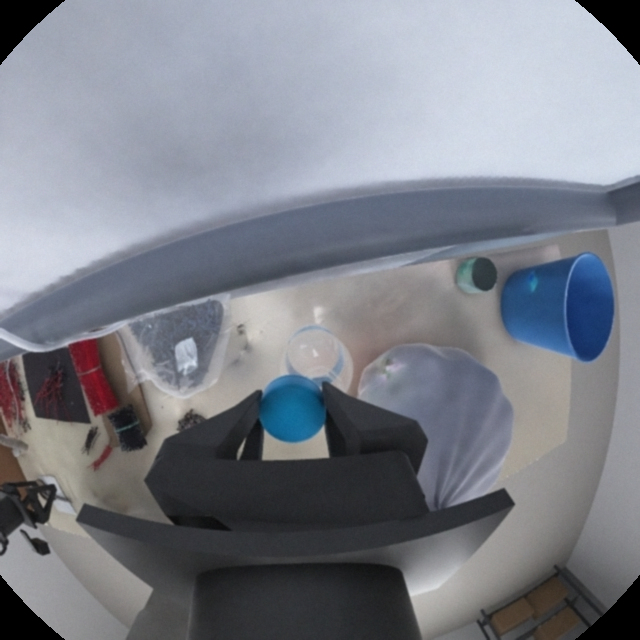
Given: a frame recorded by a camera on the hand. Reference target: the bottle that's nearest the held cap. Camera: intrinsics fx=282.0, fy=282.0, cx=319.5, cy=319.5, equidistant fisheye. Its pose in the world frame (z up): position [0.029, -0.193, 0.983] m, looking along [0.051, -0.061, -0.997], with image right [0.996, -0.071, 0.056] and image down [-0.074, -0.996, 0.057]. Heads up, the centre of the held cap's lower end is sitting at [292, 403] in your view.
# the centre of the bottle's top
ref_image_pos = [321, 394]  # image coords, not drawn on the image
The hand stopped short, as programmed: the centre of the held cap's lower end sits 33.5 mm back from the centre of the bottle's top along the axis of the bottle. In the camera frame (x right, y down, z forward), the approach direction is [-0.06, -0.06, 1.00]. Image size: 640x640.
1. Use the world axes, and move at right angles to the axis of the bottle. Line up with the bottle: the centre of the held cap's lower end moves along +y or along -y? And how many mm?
-y, 7 mm
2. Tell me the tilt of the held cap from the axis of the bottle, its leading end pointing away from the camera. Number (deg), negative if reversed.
-6
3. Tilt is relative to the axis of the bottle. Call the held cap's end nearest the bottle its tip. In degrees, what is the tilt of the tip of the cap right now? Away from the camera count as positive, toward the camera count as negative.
-6°
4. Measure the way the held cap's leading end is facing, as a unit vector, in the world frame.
[0.00, 0.10, -0.99]
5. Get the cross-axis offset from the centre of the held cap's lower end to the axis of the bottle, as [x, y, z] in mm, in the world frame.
[16.4, -7.5, 0.0]
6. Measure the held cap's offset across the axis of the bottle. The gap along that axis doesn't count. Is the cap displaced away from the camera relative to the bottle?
No
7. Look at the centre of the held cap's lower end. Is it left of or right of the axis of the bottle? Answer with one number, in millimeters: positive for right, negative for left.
-17
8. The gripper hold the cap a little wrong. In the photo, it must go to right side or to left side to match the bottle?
Right side
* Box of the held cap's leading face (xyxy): [261, 374, 324, 430]
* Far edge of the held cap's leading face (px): [295, 430]
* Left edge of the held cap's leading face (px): [261, 404]
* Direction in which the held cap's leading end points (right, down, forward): [-0.06, -0.16, 0.99]
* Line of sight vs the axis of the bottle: 19 degrees
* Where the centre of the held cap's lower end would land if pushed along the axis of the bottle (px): [294, 385]
